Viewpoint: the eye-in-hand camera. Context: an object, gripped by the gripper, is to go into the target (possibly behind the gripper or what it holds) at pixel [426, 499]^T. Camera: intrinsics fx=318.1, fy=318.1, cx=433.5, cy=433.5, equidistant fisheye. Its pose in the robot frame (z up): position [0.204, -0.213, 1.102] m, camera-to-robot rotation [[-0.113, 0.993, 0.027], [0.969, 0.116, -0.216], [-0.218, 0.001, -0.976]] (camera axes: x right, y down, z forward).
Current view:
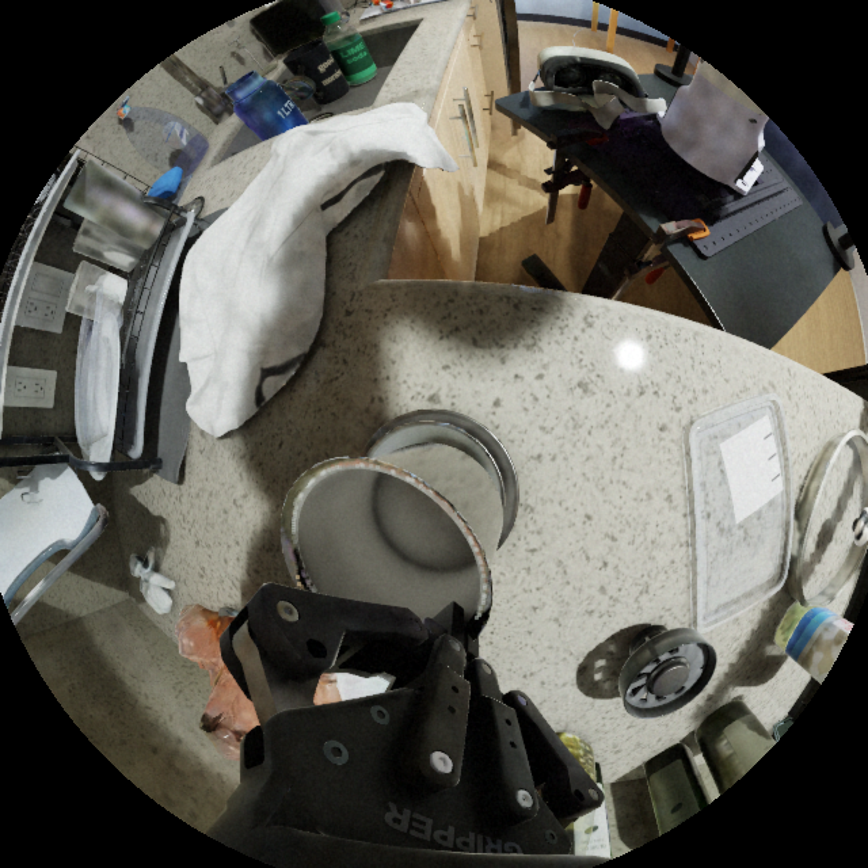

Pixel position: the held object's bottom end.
[433, 511]
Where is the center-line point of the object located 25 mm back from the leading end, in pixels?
[418, 526]
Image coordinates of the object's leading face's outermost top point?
[430, 443]
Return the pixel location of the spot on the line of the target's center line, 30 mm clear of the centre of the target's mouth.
[414, 508]
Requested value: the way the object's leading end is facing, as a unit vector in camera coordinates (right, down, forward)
[0.33, -0.14, 0.93]
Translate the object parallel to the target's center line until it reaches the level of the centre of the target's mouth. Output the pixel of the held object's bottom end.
[440, 503]
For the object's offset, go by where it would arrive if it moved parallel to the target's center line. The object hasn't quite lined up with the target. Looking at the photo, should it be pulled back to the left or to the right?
It should be pulled back to the left.
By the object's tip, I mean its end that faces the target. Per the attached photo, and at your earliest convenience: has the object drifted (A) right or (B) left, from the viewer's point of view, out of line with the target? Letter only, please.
A
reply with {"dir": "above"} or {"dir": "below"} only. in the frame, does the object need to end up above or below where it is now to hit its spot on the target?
{"dir": "above"}
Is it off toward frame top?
No
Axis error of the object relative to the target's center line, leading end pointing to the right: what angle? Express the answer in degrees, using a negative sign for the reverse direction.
7
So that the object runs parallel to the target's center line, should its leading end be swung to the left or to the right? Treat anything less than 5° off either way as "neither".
Left
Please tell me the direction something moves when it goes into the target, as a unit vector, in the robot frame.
[0.00, 0.00, -1.00]
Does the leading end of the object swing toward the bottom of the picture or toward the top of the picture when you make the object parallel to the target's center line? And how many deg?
8° down
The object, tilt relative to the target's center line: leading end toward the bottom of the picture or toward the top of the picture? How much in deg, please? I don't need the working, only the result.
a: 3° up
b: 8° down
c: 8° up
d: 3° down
c
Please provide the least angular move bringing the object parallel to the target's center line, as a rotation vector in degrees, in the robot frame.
[-6, -9, 0]
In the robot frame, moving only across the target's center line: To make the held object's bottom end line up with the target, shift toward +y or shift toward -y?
-y
